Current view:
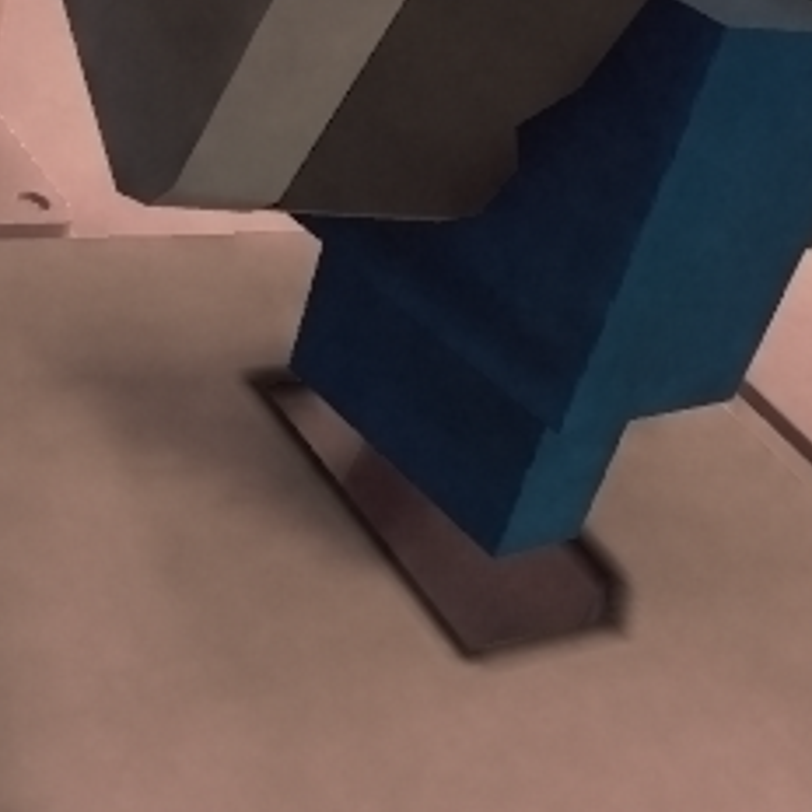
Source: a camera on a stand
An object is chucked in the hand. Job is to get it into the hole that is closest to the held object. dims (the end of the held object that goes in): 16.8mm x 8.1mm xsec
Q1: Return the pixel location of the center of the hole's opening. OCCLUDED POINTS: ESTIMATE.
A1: (446, 492)
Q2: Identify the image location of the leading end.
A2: (441, 446)
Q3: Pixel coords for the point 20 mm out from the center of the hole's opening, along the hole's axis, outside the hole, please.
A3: (609, 161)
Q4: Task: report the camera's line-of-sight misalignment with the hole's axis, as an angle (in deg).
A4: 56
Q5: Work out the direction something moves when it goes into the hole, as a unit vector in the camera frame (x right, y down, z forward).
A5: [-0.32, 0.74, 0.59]
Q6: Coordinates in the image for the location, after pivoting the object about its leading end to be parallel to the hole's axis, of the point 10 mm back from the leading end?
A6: (519, 282)
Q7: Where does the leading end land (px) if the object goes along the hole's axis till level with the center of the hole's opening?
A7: (415, 499)
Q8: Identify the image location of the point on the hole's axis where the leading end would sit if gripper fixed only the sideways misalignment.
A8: (472, 439)
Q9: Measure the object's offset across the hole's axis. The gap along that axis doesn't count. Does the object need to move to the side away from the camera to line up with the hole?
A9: Yes
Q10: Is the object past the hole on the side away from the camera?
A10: No
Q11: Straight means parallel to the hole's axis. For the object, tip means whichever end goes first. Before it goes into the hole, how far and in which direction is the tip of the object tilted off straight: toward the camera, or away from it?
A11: 4° toward the camera
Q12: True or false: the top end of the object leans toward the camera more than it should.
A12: False
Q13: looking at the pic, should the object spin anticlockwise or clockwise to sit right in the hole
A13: clockwise
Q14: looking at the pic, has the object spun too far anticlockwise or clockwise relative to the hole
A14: anticlockwise
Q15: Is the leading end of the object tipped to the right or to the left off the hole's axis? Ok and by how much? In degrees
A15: 4° right
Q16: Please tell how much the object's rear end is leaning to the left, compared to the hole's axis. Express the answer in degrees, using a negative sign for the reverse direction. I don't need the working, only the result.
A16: 4
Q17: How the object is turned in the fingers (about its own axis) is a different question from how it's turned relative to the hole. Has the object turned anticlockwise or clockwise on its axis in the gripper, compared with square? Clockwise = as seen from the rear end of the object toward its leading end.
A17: Anticlockwise
